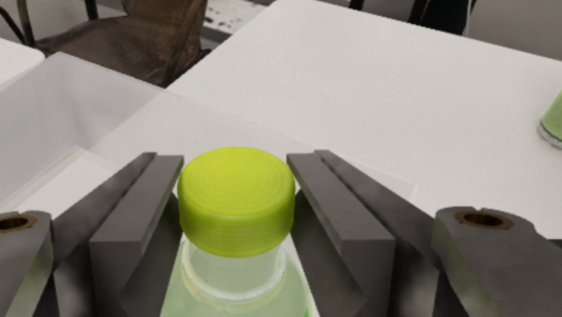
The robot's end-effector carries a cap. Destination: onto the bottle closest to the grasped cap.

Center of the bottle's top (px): [236, 229]
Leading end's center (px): [236, 215]
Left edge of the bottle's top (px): [188, 225]
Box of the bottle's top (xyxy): [188, 195, 283, 268]
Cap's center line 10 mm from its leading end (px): [235, 186]
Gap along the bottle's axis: 2.8 mm
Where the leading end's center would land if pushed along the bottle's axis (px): [235, 221]
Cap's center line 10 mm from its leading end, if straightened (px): [238, 189]
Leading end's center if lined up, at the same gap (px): [236, 222]
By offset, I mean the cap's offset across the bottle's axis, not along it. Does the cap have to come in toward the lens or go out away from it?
in
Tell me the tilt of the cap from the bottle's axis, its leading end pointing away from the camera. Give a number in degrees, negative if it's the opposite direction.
-6
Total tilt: 7 degrees
